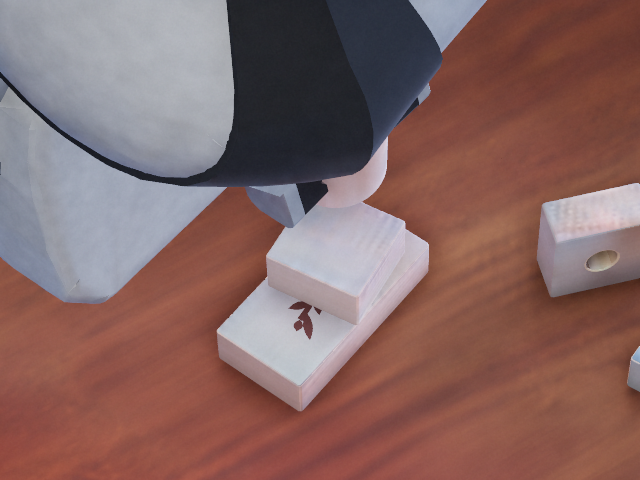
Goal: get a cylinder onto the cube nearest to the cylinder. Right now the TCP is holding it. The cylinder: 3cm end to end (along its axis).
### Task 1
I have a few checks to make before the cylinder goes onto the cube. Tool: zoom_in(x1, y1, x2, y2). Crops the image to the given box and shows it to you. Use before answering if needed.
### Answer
zoom_in(210, 0, 590, 380)
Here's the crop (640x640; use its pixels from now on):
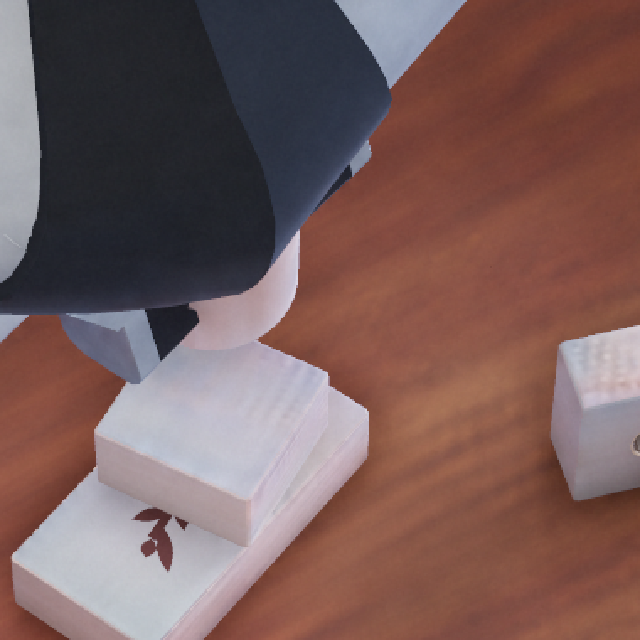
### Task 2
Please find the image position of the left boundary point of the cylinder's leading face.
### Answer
(124, 276)
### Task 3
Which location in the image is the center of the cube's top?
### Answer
(212, 401)
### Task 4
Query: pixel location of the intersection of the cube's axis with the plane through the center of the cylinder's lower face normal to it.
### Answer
(211, 352)
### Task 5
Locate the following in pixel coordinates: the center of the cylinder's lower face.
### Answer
(211, 274)
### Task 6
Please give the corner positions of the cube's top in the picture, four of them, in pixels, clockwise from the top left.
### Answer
(176, 304), (332, 371), (248, 502), (90, 431)
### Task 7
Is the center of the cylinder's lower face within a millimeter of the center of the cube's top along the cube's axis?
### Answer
no
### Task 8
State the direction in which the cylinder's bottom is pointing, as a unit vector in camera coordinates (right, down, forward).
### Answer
[0.01, 0.46, 0.89]
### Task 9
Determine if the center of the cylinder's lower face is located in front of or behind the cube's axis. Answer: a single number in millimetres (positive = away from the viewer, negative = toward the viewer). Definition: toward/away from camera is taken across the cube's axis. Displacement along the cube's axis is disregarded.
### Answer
16
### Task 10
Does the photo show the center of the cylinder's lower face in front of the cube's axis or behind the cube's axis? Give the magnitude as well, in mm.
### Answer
behind, 16 mm
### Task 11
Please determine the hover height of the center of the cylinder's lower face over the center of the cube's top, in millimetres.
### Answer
14 mm
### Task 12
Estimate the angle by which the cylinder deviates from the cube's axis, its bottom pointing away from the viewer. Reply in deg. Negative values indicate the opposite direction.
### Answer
7
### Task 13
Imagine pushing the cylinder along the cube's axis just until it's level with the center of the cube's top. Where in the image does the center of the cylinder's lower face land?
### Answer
(212, 324)
